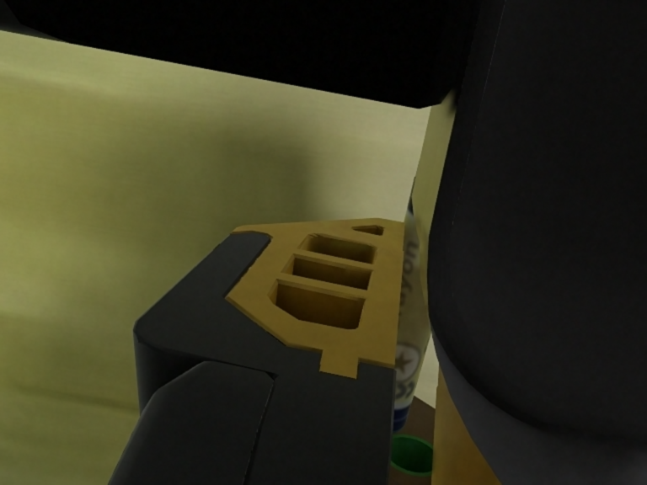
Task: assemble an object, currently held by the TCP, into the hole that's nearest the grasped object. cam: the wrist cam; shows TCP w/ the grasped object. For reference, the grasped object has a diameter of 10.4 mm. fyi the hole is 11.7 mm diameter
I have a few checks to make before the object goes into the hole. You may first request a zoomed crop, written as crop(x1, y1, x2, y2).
crop(180, 165, 500, 485)
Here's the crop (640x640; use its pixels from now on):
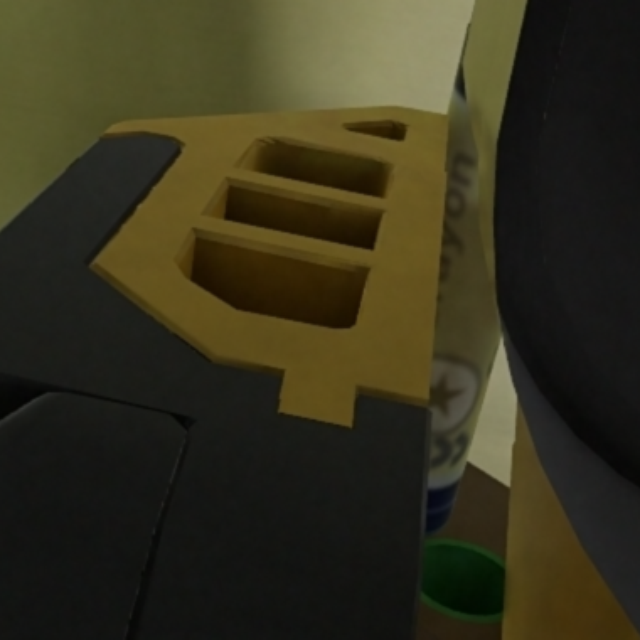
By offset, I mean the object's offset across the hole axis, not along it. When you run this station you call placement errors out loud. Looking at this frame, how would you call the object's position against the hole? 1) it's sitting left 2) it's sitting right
1
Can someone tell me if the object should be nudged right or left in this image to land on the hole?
It should be nudged right.
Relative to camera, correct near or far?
Near
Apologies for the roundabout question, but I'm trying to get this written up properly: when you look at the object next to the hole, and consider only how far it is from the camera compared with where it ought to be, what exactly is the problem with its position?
It's too far from the camera
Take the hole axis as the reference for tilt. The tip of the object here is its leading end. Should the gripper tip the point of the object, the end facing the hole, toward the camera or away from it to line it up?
Toward the camera
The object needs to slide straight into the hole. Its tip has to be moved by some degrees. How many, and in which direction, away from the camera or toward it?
8 degrees, toward the camera.
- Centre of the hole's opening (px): x=462, y=578
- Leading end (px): x=402, y=510
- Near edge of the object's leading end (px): x=393, y=540
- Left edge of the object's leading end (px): x=357, y=495
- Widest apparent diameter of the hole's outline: 112 px
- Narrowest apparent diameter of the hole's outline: 63 px
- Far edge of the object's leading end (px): x=410, y=481
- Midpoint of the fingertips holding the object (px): x=486, y=170
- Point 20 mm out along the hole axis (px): x=506, y=414
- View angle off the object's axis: 50 degrees
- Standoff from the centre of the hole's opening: 3.9 mm
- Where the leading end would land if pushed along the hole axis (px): x=394, y=540
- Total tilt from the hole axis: 8 degrees
